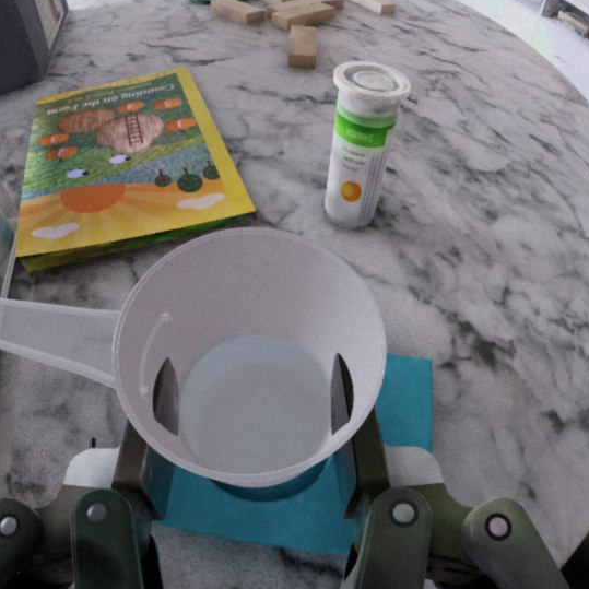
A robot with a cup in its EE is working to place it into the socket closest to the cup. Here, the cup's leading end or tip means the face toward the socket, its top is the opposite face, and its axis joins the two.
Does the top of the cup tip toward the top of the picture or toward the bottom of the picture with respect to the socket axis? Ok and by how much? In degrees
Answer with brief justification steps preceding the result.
Leading end at x=255, y=405
30 mm back along its center line: x=250, y=372
If it were straight, that would be at x=252, y=360
The difference has a component of 11.5 px toward the bottom of the picture
At about 4.49 px/mm, that's 11.5 / 4.49 = 2.6 mm
Its top leans asin(2.6 / 30) = 5° that way, so its leading end points toward the top of the picture
Answer: 5° down
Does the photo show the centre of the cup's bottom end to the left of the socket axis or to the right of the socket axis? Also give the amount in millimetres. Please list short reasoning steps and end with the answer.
Leading end at x=255, y=405, socket at x=264, y=429
Gap along the axis ≈ 28.8 mm
Pushed straight in, it lands at x=256, y=432
Its miss has a component of 7.8 px to the left
Scale that way ≈ 3.0 px/mm
Offset = 7.8 / 3.0 = 2.6 mm
Answer: 2.6 mm left
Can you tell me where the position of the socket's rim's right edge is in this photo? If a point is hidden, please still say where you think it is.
x=337, y=426
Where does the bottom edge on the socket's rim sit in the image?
x=265, y=502
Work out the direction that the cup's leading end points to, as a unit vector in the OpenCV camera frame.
[0.06, 0.42, 0.90]
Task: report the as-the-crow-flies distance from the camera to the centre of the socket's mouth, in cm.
14.3 cm
